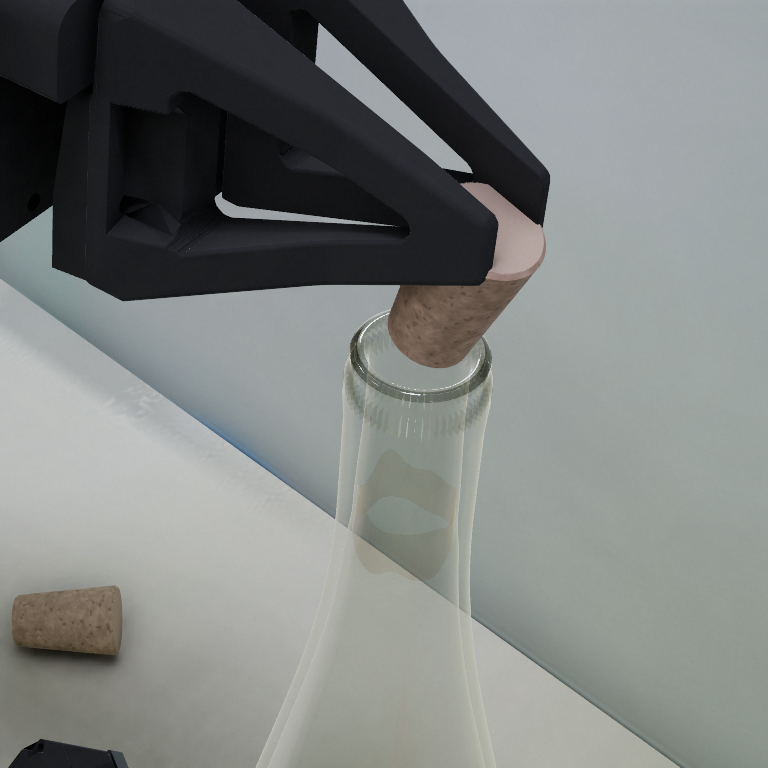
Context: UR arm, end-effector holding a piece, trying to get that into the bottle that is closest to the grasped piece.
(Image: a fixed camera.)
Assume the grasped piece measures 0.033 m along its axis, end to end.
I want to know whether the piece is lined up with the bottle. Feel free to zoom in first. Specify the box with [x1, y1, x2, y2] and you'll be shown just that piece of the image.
[320, 190, 550, 420]
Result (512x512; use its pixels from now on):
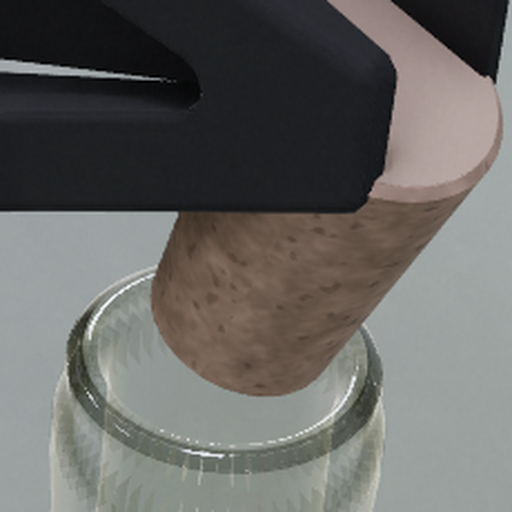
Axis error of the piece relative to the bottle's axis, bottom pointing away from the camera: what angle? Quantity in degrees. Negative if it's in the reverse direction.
9.3
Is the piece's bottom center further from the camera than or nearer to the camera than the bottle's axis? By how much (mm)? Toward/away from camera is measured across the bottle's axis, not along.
nearer, 1.6 mm
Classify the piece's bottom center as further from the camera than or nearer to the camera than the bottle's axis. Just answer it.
nearer
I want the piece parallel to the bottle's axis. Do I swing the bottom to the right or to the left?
right
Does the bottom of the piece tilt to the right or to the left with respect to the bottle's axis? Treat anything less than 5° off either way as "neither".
left
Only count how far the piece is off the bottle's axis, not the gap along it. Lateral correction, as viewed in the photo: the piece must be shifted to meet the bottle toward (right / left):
Left
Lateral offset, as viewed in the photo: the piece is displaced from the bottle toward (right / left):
Right
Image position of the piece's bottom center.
(238, 323)
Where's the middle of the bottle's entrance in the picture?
(225, 355)
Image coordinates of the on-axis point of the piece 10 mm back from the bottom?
(279, 254)
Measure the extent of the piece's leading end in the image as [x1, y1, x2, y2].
[146, 244, 330, 403]
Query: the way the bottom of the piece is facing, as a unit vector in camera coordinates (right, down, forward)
[-0.33, 0.57, 0.75]
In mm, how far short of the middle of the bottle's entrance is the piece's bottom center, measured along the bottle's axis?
5.1 mm
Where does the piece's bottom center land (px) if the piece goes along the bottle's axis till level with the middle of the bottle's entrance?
(234, 368)
